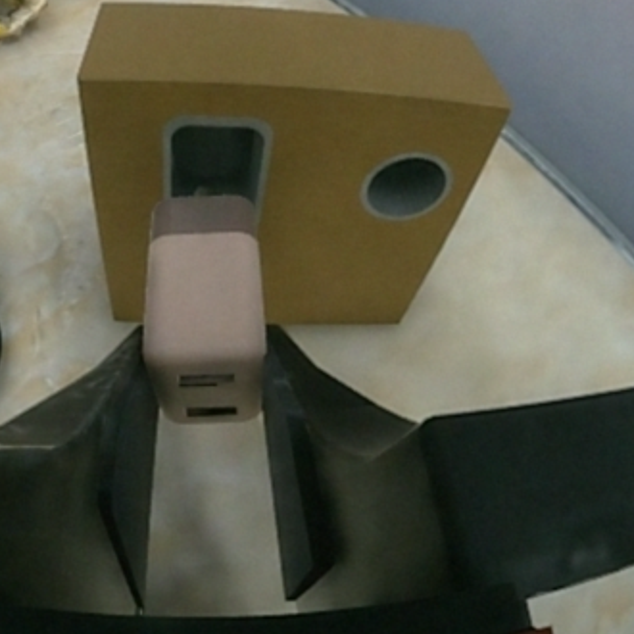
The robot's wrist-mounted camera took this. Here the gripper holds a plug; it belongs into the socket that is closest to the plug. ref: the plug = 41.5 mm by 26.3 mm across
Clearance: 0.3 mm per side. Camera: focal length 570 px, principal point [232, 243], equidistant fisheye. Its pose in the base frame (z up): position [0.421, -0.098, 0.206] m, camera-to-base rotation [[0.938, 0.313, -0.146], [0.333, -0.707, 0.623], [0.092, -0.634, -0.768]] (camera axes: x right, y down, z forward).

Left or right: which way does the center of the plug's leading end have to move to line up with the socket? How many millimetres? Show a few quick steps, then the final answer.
Leading end at [206, 201], socket at [214, 180]
Gap along the axis ≈ 8.2 mm
Pushed straight in, it lands at [206, 182]
Its miss has a component of 8.5 px left
Scale that way ≈ 3.28 px/mm
Offset = 8.5 / 3.28 = 2.6 mm
Answer: 2.6 mm right

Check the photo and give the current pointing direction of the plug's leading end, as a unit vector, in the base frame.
[-0.37, 0.93, 0.00]

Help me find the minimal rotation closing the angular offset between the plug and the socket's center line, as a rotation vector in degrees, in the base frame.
[0, 0, 0]

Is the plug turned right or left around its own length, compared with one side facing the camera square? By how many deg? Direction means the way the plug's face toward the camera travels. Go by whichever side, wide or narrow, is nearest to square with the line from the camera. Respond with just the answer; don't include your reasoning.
3° left

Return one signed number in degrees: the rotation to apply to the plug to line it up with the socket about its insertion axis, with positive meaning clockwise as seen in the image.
6

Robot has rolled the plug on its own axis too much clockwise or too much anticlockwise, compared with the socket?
anticlockwise

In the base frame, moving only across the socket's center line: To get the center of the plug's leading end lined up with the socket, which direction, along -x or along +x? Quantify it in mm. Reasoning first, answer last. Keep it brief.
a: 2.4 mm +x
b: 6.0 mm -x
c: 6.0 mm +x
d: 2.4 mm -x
Move right ≈ 2.6 mm, along [0.93, 0.36, 0.07]
Move to the far side ≈ -1.1 mm, along [0.06, 0.02, -1.00]
x: 2.6 × 0.93 + -1.1 × 0.06 = 2.4 mm
Answer: a

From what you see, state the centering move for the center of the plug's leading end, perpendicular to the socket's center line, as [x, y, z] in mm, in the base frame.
[2.3, 0.9, 1.2]

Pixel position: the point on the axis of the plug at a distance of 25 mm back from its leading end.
[206, 269]

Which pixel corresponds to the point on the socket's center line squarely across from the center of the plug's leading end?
[215, 199]
